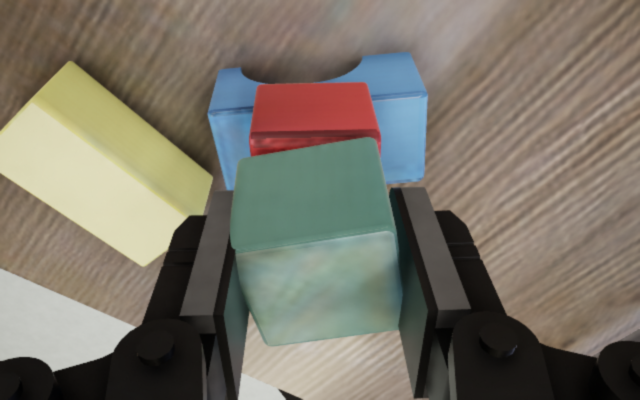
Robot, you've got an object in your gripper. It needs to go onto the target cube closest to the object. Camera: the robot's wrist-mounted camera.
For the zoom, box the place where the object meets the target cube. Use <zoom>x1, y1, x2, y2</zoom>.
<zoom>160, 70, 390, 300</zoom>
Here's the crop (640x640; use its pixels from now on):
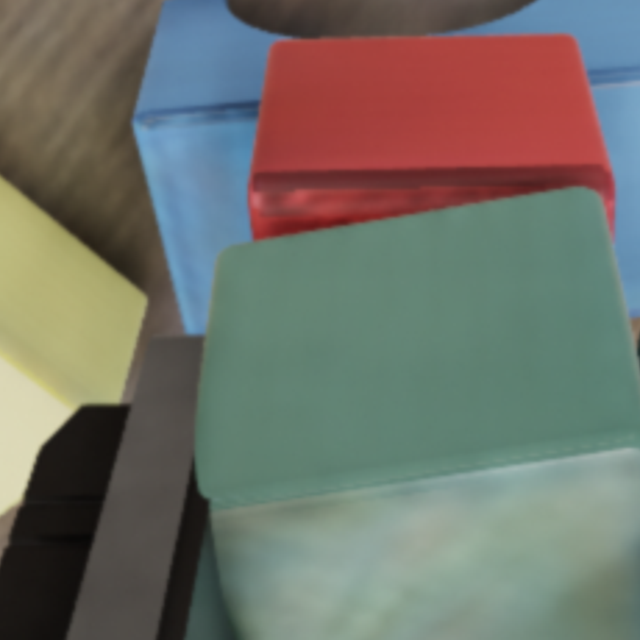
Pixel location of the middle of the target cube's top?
[437, 341]
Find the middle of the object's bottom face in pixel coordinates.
[439, 353]
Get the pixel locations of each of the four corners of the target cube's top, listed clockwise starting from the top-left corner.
[245, 198], [624, 188], [605, 466], [276, 475]
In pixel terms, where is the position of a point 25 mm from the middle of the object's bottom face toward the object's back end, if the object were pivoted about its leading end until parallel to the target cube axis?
[447, 566]
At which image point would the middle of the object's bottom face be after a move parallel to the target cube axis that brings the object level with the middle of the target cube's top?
[438, 344]
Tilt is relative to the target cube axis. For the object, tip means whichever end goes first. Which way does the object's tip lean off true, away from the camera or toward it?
Toward
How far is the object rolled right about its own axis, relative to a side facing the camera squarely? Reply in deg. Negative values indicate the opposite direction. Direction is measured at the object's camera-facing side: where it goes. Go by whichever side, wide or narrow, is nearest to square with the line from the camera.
-9
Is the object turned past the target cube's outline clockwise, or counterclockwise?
counterclockwise
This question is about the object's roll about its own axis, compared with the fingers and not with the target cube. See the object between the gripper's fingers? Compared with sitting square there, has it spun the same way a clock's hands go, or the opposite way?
It has spun the opposite way to a clock's hands, by 10°.
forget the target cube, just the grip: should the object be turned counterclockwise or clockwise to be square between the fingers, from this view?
clockwise
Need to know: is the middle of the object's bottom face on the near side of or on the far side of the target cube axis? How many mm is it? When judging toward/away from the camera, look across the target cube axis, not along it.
Far side, 0.3 mm
